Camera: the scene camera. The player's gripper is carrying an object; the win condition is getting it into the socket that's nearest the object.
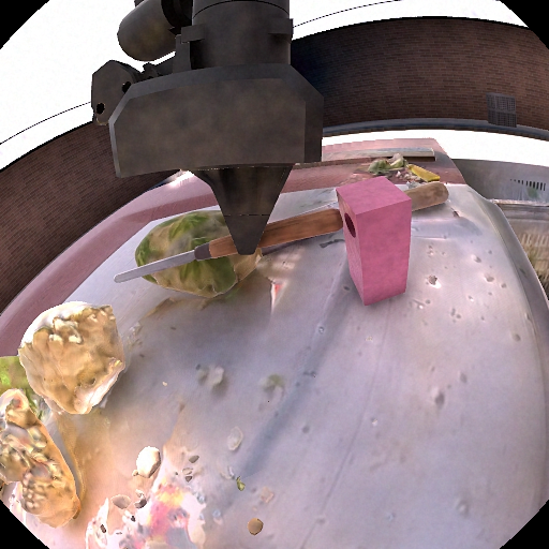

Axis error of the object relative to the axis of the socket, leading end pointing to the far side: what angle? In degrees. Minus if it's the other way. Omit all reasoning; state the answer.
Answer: 1

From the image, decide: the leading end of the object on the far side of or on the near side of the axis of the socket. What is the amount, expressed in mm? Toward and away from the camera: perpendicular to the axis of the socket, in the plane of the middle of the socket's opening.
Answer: Unclear from this view: somewhere between 5.0 mm to the far side and 19.0 mm to the far side. A closer look or another angle would help.
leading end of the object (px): (341, 218)
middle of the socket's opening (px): (349, 225)
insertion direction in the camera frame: [0.95, -0.30, -0.14]
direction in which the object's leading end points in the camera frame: [0.97, -0.23, -0.11]
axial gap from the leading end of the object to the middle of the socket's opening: 2.5 mm
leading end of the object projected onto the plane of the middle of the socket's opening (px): (344, 217)
